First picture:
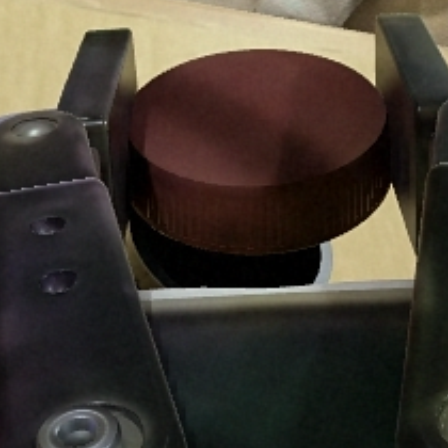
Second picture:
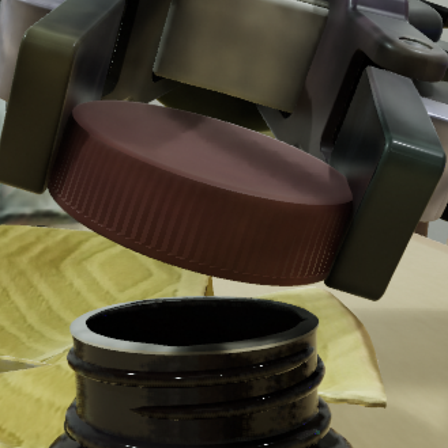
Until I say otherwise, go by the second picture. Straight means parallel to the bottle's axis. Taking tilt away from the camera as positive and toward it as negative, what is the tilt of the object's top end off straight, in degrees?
-12°
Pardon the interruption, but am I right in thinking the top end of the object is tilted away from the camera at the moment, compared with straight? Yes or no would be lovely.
No
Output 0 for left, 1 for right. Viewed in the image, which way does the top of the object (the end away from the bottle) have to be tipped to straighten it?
0
